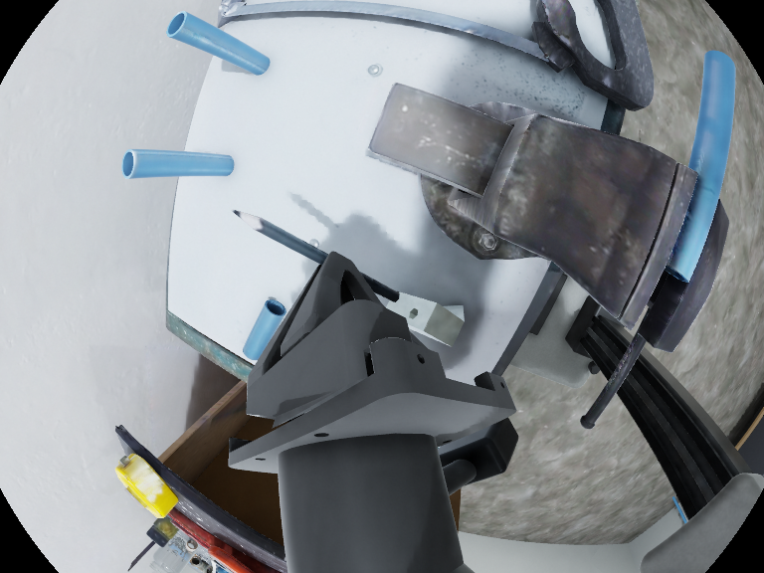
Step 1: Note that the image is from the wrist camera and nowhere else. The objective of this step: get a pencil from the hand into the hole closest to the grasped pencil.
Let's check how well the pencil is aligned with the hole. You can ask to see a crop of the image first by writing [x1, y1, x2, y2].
[350, 240, 450, 340]
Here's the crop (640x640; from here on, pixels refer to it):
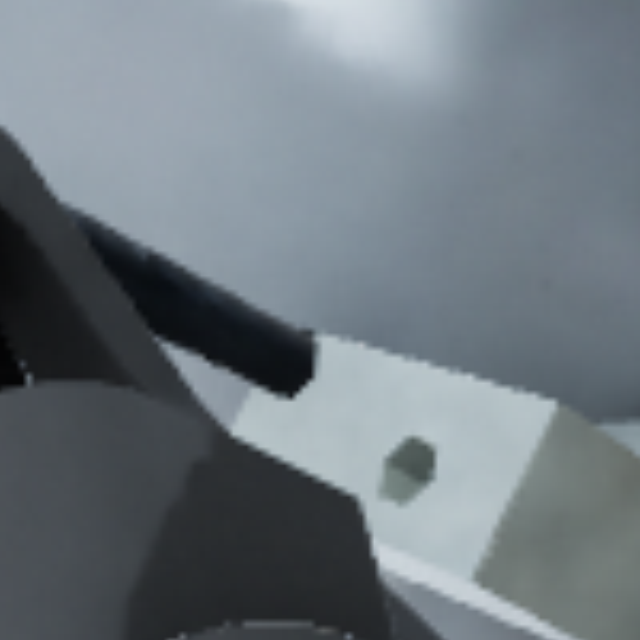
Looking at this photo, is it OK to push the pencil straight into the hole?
Not yet. Tilt the pencil's rear end 3° toward the top of the picture and 3° further from the camera, pivoting on its leading end. Shift the pencil 3.0 mm toward the bottom of the picture and 1.3 mm further from the camera. Then guide it straight in.
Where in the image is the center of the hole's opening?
(407, 469)
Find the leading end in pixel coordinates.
(293, 367)
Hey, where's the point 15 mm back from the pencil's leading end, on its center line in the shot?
(184, 309)
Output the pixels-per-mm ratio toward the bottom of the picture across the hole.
9.4
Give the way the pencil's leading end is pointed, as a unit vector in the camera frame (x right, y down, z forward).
[0.71, 0.38, 0.59]
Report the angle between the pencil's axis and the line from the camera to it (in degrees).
50
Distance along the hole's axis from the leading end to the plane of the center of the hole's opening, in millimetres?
20.9 mm
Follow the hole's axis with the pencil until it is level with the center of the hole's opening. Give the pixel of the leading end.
(429, 449)
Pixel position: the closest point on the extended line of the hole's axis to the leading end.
(271, 388)
